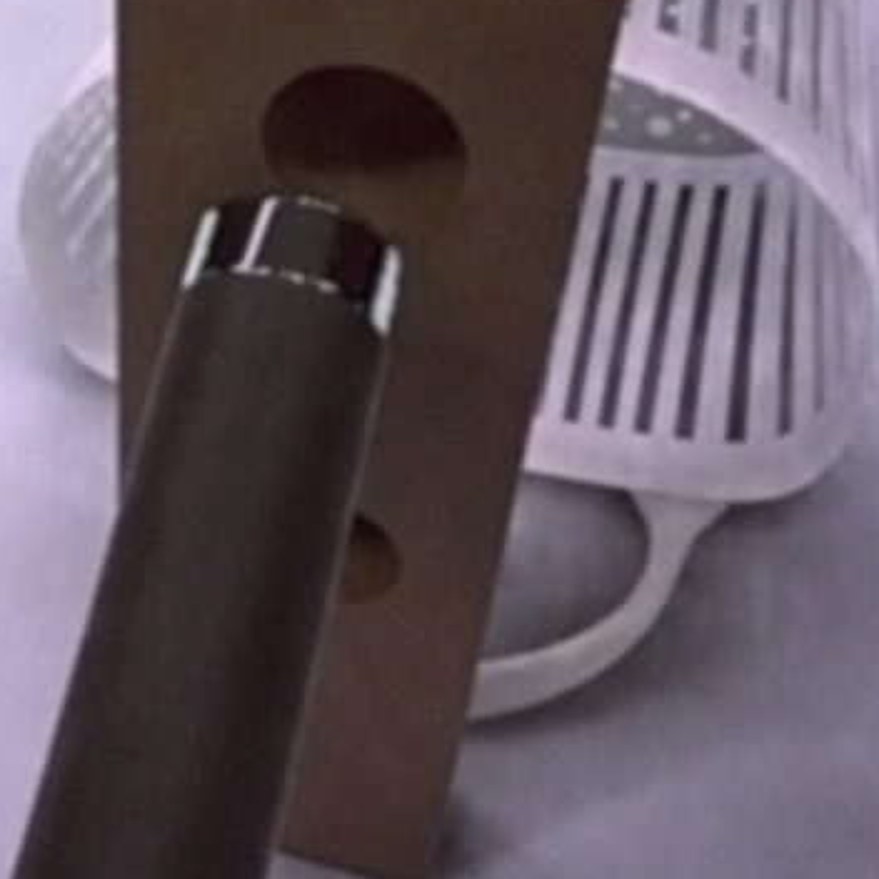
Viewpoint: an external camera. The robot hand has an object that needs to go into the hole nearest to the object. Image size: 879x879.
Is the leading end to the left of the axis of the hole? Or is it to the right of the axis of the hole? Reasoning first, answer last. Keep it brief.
Leading end at (304, 239), hole at (363, 150)
Gap along the axis ≈ 13.7 mm
Pushed straight in, it lands at (338, 143)
Its miss has a component of 25.6 px to the left
Scale that way ≈ 10.51 px/mm
Offset = 25.6 / 10.51 = 2.4 mm
=> Left

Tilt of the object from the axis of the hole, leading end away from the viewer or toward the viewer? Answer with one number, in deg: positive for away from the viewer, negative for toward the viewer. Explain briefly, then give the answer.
If it were straight, the object would be seen about 46° from end-on
It's seen about 61° from end-on
Its rear end leans 61 - 46 = 15° away from the viewer, so its leading end points toward the viewer
=> -15

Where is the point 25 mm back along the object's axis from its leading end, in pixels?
(237, 494)

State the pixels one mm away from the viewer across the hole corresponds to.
7.7

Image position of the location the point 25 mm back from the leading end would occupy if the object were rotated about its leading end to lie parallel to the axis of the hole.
(230, 448)
